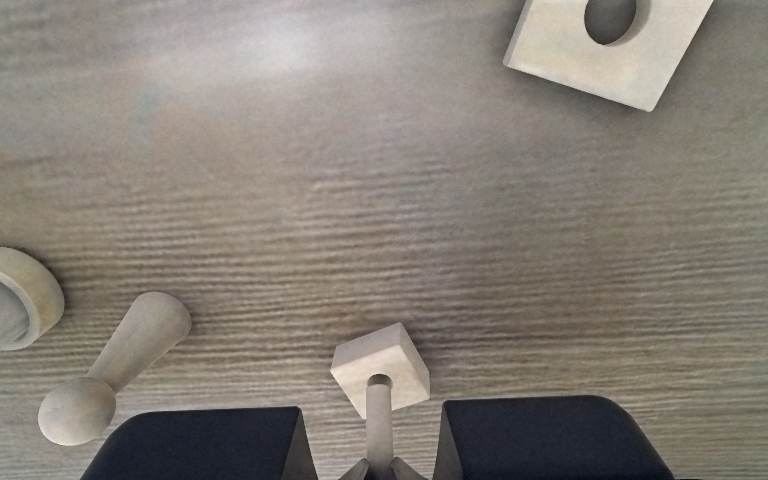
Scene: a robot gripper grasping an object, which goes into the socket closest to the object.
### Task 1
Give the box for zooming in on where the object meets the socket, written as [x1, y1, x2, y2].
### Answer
[270, 280, 470, 480]
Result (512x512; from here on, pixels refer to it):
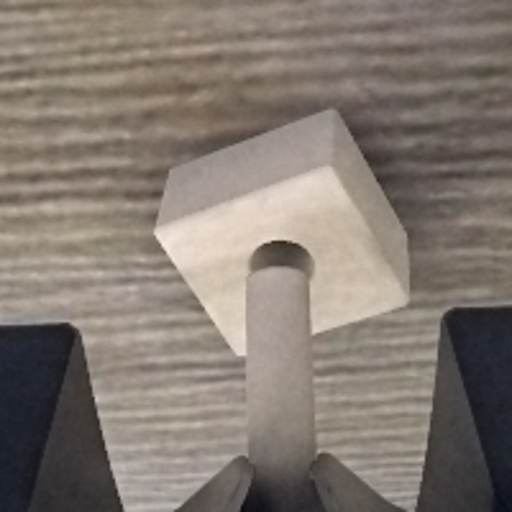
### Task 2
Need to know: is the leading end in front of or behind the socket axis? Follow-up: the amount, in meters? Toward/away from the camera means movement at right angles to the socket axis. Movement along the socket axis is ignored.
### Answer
In front, 0.0093 m
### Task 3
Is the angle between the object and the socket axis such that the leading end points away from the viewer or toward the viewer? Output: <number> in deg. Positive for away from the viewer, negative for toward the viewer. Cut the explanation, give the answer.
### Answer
-26
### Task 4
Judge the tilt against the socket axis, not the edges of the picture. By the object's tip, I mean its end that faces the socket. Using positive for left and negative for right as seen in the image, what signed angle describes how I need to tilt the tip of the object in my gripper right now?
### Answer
-7°
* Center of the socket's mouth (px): [282, 267]
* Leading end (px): [277, 276]
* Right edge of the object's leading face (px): [309, 275]
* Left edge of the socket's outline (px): [249, 264]
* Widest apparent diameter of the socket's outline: 64 px
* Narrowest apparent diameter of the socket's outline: 49 px
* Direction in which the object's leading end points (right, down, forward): [-0.03, -0.79, 0.62]
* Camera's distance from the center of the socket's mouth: 18.1 cm
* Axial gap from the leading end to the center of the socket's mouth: 0.0117 m
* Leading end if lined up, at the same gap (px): [276, 326]
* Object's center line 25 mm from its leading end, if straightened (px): [261, 428]
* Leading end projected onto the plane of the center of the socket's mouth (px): [283, 219]
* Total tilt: 27°
